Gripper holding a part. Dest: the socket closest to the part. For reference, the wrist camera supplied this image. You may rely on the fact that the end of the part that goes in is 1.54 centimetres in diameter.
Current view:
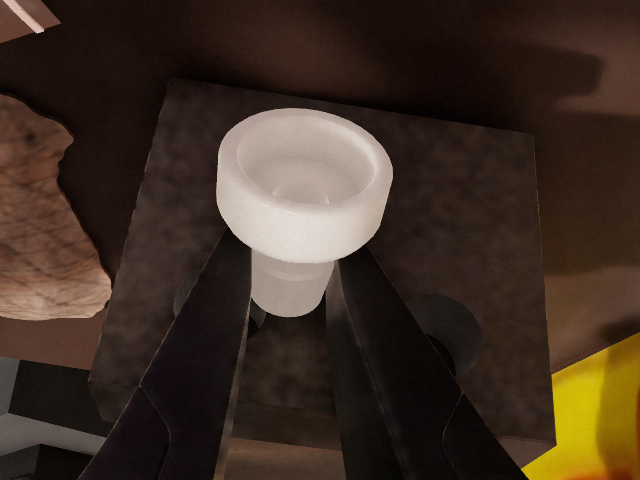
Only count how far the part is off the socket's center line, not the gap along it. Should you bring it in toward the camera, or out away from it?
Out away from it
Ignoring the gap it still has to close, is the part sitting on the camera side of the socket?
Yes
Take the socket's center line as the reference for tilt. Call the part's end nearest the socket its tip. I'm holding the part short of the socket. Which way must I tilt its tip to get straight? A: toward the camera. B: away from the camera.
B
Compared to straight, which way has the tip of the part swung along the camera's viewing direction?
Toward the camera
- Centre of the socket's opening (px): (220, 304)
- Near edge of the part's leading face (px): (283, 320)
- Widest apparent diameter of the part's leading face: 74 px
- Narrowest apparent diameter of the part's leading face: 55 px
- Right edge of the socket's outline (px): (267, 309)
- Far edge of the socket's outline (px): (226, 263)
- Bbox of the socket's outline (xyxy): [173, 263, 267, 348]
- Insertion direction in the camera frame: [-0.13, 0.51, 0.85]
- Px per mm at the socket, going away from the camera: 5.1
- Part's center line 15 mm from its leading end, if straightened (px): (294, 246)
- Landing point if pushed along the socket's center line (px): (280, 317)
